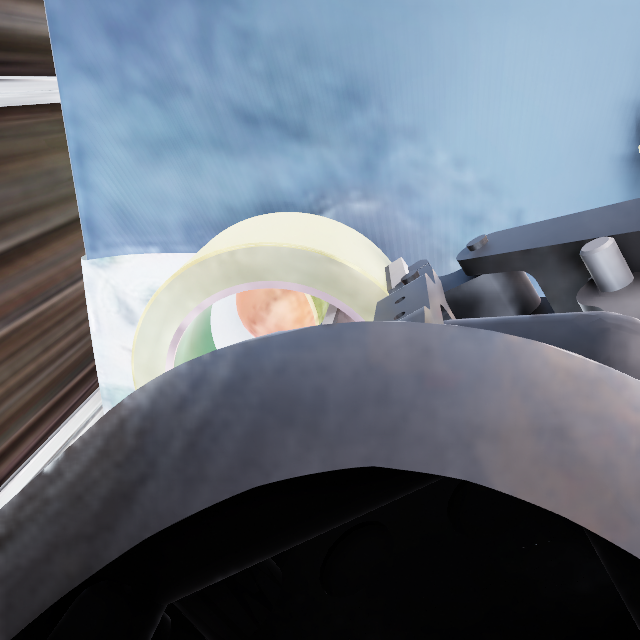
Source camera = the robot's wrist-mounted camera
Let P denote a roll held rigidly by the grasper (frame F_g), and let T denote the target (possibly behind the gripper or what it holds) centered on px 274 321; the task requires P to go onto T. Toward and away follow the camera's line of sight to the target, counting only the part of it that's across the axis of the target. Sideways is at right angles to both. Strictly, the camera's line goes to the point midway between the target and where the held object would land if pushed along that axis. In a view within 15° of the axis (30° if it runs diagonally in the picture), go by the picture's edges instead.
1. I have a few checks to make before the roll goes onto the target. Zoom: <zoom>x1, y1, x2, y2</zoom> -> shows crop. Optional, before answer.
<zoom>130, 120, 470, 460</zoom>
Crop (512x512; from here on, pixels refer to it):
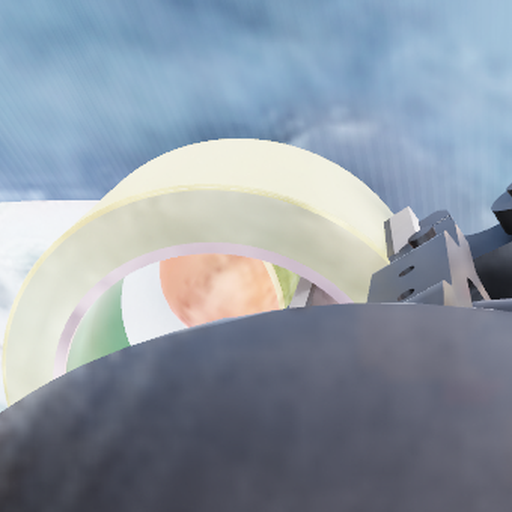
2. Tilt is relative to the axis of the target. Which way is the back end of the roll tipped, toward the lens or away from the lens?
Toward the lens
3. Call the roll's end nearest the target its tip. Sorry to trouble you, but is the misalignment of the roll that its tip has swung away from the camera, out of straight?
Yes
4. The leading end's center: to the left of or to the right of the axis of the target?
right
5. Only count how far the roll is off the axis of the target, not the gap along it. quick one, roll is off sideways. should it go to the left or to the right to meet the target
to the left
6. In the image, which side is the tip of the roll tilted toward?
Left
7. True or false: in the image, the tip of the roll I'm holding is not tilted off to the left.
False
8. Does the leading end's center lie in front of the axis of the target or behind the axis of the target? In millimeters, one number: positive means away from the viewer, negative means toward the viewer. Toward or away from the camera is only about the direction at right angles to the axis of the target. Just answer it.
-4.4
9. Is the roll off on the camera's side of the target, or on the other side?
the camera's side
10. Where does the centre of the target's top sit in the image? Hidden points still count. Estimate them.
[217, 303]
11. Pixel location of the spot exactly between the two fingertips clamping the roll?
[379, 282]
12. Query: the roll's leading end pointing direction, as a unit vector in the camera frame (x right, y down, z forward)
[0.06, -0.41, 0.91]
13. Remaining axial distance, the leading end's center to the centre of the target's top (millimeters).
7.4 mm
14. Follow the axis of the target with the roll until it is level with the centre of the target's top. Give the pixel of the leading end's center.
[251, 304]
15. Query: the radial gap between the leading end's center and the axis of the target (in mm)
10.5 mm
